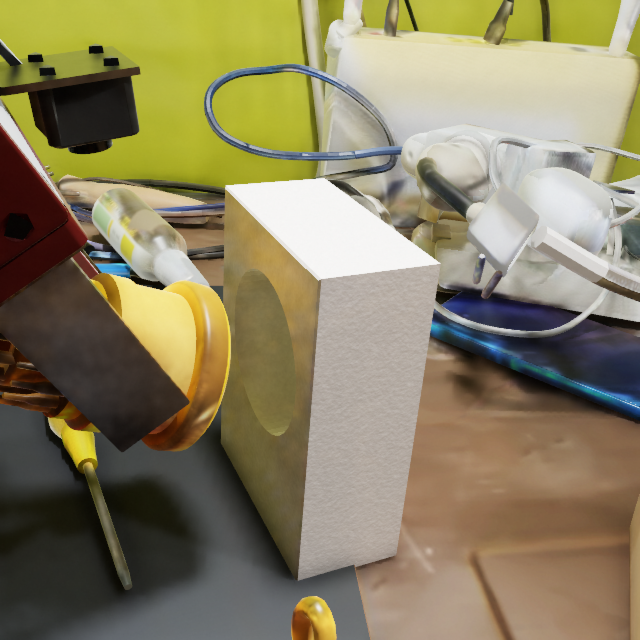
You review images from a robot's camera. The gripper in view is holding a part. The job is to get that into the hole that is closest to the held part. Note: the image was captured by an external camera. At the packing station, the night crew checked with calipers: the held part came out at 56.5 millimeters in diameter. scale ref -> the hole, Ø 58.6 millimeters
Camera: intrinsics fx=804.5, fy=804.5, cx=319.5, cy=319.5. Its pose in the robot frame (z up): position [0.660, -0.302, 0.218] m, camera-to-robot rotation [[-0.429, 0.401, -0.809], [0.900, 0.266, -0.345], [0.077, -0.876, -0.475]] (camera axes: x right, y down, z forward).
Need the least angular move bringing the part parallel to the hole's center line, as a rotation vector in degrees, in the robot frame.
[14, 17, -3]

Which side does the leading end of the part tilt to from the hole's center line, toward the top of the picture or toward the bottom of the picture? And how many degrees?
down, 16.9°

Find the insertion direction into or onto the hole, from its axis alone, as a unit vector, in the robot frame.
[-0.77, 0.64, 0.00]

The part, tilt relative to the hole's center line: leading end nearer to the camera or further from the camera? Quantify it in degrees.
further, 14.6°

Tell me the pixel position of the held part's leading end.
[190, 367]

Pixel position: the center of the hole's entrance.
[262, 352]

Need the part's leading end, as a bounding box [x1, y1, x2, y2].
[153, 287, 233, 450]

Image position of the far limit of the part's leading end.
[154, 367]

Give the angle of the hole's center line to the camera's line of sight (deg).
70.9°

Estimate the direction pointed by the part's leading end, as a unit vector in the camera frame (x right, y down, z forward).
[0.79, 0.18, 0.58]

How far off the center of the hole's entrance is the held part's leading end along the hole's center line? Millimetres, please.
26 mm

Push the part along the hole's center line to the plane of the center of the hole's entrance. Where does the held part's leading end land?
[263, 355]

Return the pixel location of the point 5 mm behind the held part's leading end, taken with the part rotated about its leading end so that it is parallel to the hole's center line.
[175, 370]
